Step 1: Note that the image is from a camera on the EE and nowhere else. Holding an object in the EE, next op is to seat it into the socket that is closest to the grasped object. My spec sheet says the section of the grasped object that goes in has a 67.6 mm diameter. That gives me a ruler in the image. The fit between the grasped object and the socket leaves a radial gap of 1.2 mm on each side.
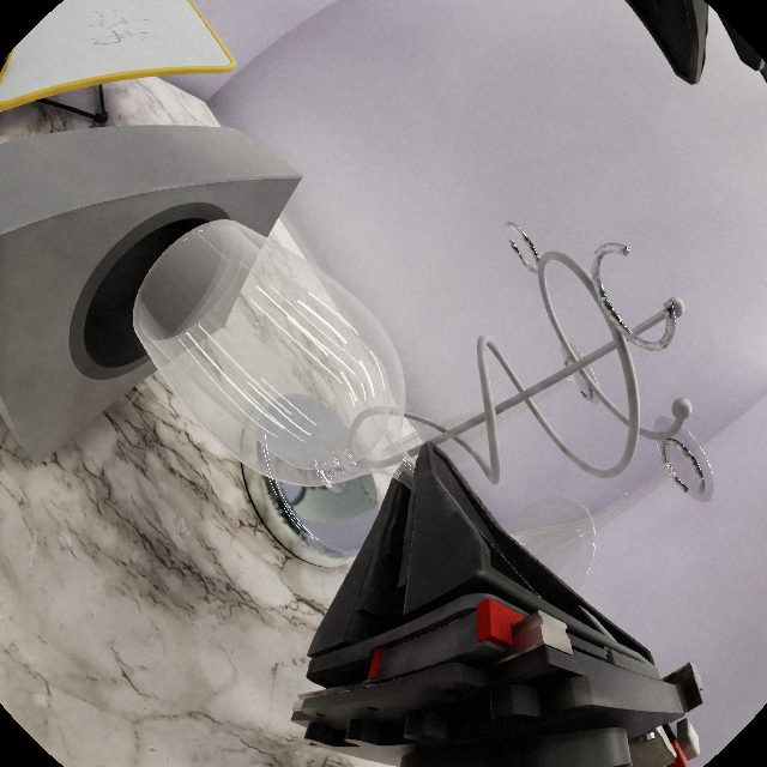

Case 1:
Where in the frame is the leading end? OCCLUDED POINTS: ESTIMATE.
(193, 284)

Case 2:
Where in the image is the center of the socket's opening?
(157, 297)

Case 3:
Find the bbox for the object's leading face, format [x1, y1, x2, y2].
[131, 218, 247, 344]

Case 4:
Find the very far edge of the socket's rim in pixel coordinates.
(185, 319)

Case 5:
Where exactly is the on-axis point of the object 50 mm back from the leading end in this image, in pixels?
(283, 367)

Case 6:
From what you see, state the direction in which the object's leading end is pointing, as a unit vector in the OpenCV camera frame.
[-0.76, -0.65, -0.07]

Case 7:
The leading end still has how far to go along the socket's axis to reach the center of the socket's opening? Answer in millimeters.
7.0 mm

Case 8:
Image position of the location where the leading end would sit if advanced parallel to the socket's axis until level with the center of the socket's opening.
(182, 274)

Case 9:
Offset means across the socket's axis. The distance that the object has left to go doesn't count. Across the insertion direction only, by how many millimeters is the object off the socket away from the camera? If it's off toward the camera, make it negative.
+2.5 mm

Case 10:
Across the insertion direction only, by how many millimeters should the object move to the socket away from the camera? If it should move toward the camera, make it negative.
-2.5 mm

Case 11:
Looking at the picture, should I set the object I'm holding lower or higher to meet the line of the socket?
lower

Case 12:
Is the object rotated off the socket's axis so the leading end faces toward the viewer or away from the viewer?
Away
